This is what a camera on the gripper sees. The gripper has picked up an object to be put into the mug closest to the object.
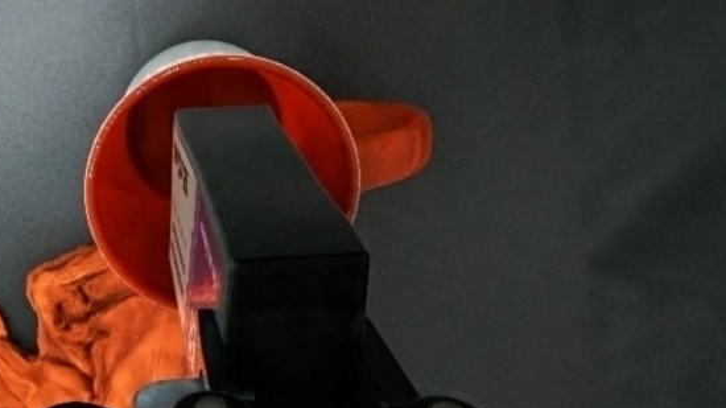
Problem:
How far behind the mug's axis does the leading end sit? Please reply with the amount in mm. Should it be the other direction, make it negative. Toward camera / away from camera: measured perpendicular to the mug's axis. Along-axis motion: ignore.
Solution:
-3.7
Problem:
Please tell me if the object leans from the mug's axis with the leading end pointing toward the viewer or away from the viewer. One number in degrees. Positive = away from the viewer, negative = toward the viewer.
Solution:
-1
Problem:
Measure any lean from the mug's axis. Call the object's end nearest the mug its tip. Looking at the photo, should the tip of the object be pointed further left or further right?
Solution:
It should be pointed further right.
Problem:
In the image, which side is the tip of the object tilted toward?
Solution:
Left
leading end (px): [216, 186]
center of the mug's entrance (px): [221, 195]
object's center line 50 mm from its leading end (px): [236, 240]
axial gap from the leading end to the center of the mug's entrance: 0.6 mm
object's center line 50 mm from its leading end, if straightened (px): [230, 238]
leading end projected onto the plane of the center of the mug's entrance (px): [216, 186]
